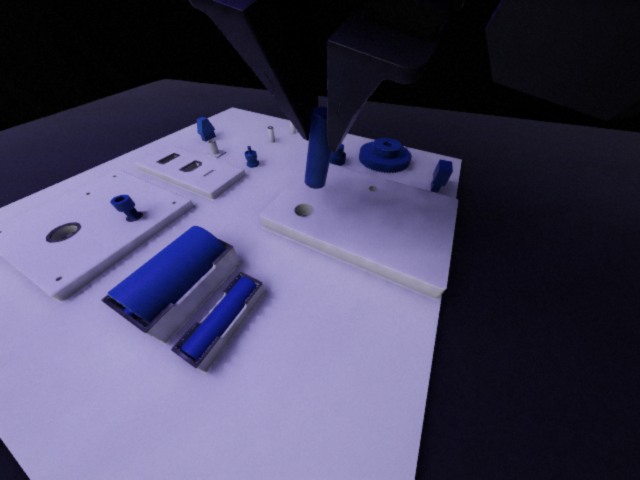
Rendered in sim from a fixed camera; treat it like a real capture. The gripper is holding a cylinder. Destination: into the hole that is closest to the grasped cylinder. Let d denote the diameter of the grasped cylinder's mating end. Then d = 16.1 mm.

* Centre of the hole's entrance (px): (304, 209)
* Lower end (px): (314, 182)
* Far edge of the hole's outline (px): (304, 203)
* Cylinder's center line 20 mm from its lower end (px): (318, 158)
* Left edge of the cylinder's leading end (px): (304, 181)
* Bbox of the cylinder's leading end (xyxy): [304, 175, 325, 189]
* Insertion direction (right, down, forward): [-0.01, 0.65, 0.76]
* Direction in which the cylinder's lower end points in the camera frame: [-0.15, 0.61, 0.78]
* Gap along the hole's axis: 28.4 mm
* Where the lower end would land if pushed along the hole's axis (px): (314, 210)
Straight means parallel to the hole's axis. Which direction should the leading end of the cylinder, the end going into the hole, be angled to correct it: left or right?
right
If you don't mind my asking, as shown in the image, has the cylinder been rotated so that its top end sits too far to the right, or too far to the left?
Its top end sits 8° too far to the right.
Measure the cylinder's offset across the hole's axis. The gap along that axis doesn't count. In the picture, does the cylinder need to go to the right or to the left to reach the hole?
It needs to go to the left.
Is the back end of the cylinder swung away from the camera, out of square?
No
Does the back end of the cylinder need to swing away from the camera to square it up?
Yes
